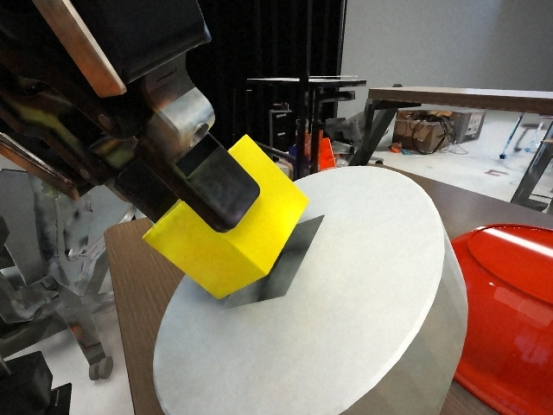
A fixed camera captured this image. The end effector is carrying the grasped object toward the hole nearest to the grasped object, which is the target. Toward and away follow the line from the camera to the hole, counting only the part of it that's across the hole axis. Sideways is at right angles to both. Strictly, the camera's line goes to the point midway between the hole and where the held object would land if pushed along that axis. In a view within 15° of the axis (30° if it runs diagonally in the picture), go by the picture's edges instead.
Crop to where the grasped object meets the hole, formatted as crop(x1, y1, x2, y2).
crop(150, 130, 360, 340)
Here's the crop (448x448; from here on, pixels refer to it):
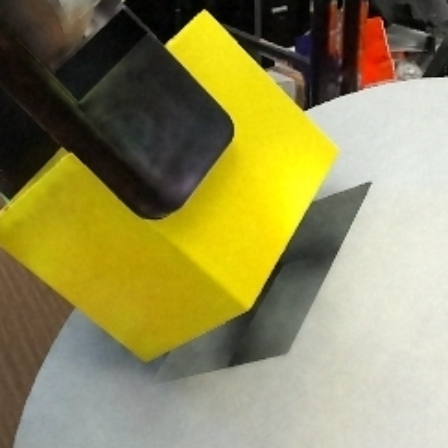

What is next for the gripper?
Tilt the grasped object's tail end 6 degrees right and 10 degrees to the near side, pivoting on its leading end. Shift the grasped object 1.7 mm to the near side. Then push it straight in.
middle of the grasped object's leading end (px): (246,253)
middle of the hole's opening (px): (265,278)
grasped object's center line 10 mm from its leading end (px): (210,218)
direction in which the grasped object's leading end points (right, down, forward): [0.67, 0.68, 0.29]
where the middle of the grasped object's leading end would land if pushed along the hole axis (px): (263,274)
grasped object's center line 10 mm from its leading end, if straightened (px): (216,217)
